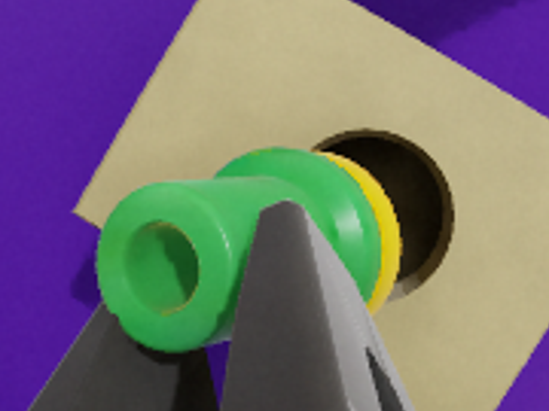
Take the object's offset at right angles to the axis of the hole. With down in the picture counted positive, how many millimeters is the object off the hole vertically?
3 mm
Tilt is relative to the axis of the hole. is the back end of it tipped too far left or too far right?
left
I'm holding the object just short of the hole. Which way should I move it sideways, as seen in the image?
Right.
